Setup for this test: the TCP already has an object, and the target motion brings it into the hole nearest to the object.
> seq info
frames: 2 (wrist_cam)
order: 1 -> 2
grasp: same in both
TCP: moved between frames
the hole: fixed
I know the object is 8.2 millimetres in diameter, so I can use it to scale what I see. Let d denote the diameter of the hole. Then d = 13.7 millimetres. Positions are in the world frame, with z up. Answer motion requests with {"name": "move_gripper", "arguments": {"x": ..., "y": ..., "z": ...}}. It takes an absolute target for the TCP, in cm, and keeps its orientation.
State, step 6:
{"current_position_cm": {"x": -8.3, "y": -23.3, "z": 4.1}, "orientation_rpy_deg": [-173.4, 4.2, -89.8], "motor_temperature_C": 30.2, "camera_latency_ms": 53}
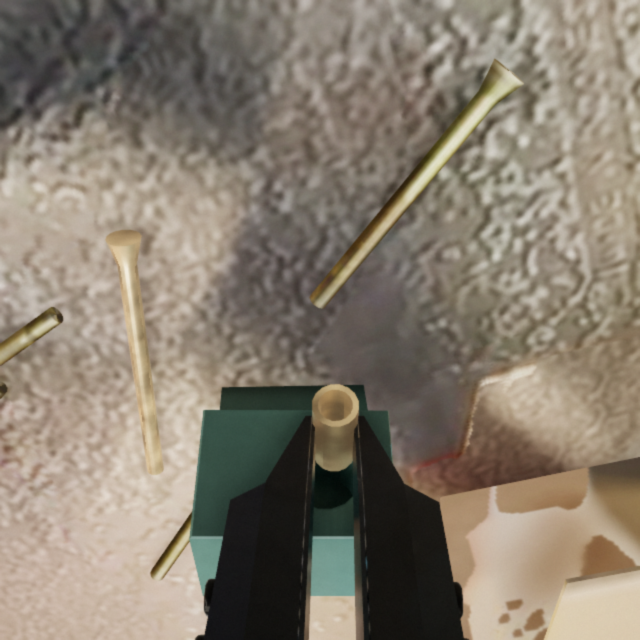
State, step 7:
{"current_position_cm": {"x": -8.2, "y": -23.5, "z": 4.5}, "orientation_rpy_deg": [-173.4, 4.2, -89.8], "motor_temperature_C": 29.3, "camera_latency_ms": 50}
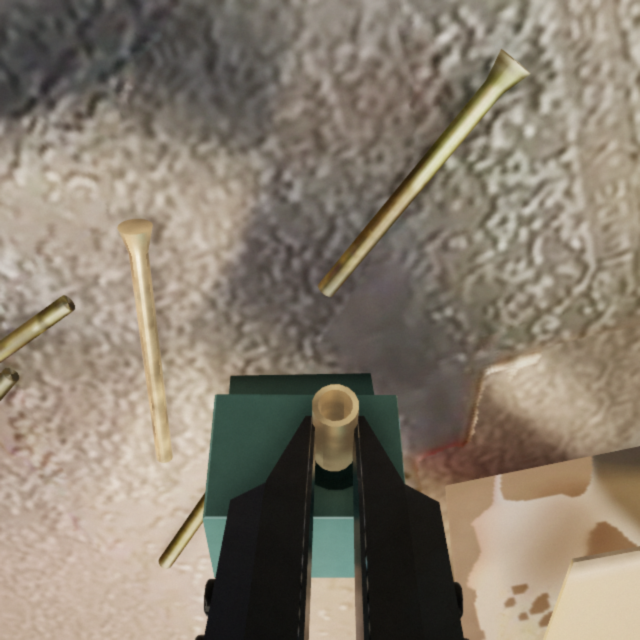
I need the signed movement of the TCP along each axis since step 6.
{"x": 0.1, "y": -0.2, "z": 0.4}
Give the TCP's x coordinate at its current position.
-8.2 cm
